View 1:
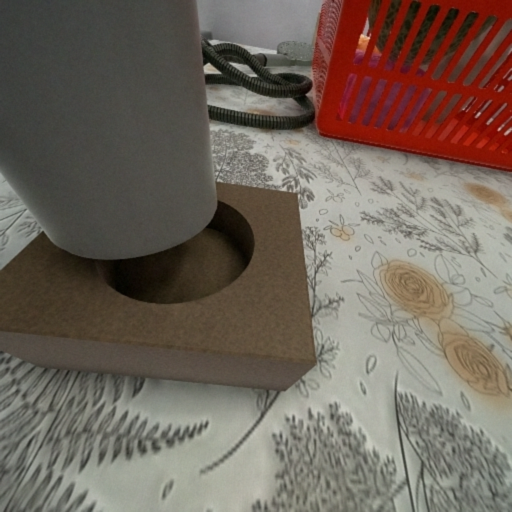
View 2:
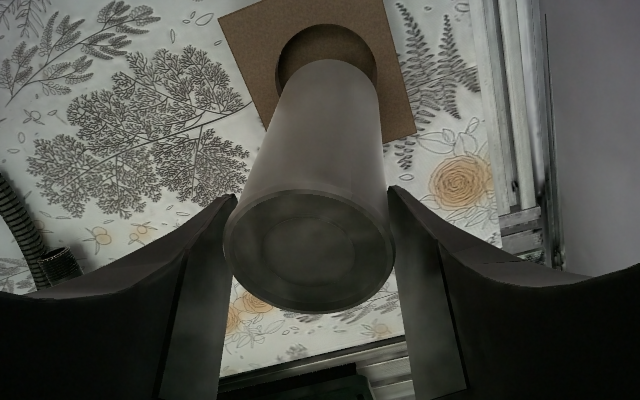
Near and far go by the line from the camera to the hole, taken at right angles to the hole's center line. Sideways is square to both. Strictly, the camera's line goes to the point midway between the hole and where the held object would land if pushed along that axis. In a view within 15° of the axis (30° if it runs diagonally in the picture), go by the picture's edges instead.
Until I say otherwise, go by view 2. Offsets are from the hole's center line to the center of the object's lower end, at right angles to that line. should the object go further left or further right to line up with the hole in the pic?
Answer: further left
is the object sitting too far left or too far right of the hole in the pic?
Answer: too far right
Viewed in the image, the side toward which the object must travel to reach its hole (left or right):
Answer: Left
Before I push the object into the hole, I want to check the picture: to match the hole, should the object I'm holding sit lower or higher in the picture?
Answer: higher
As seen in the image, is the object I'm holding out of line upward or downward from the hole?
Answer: downward
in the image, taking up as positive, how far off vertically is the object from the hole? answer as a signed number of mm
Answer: -12.8 mm
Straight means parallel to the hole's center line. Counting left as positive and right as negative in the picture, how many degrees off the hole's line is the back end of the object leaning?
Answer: 4.8°
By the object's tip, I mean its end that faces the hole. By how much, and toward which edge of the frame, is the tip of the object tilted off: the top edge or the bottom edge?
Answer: 8.0° toward the top edge
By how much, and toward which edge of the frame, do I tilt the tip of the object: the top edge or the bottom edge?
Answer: 8.0° toward the bottom edge
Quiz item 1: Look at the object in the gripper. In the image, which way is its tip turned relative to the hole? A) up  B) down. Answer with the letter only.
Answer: A
